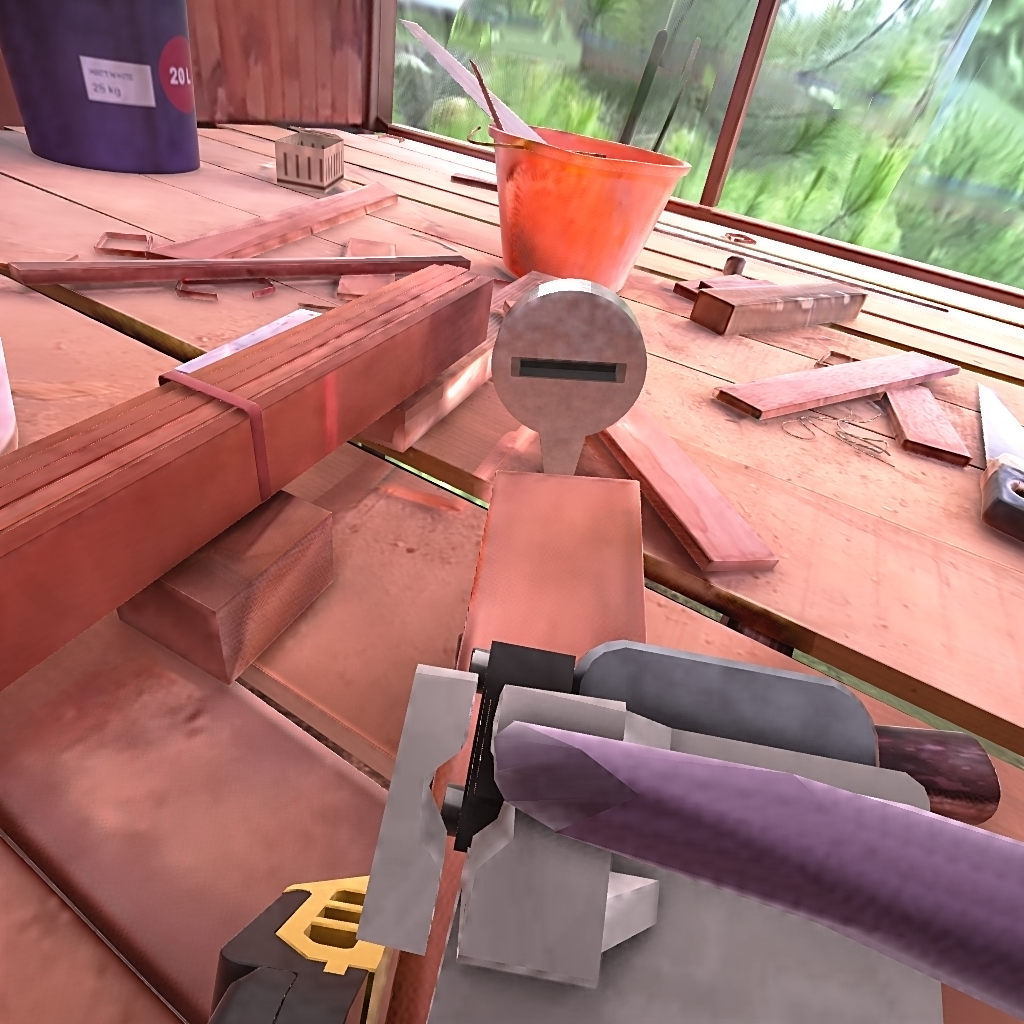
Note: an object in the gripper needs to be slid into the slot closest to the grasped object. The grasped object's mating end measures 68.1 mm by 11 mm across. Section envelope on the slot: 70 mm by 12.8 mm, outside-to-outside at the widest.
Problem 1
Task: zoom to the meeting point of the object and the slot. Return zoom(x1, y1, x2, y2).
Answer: zoom(360, 320, 800, 760)
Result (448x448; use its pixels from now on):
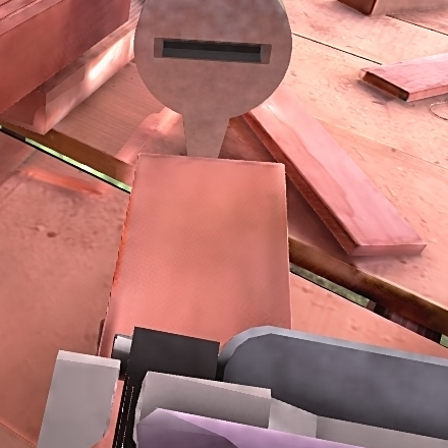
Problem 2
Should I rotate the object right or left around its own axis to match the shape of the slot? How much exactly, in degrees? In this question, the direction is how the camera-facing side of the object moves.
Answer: 0 degrees
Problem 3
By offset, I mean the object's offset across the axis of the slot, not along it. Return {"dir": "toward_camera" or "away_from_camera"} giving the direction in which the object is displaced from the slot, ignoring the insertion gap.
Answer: {"dir": "toward_camera"}
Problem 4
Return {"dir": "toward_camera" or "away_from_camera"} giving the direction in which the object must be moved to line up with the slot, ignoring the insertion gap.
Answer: {"dir": "away_from_camera"}
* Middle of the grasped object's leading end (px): (210, 166)
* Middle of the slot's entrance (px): (211, 50)
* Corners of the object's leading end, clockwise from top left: (138, 151), (284, 162), (281, 180), (138, 169)
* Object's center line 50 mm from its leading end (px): (206, 240)
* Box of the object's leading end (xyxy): [138, 151, 284, 180]
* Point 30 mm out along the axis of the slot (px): (211, 68)
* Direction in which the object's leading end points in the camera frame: [0.10, -0.65, 0.75]
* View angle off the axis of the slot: 22 degrees
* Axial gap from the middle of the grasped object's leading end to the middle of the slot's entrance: 162.6 mm
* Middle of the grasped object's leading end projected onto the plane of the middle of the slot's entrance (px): (212, 37)
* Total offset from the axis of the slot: 10.0 mm
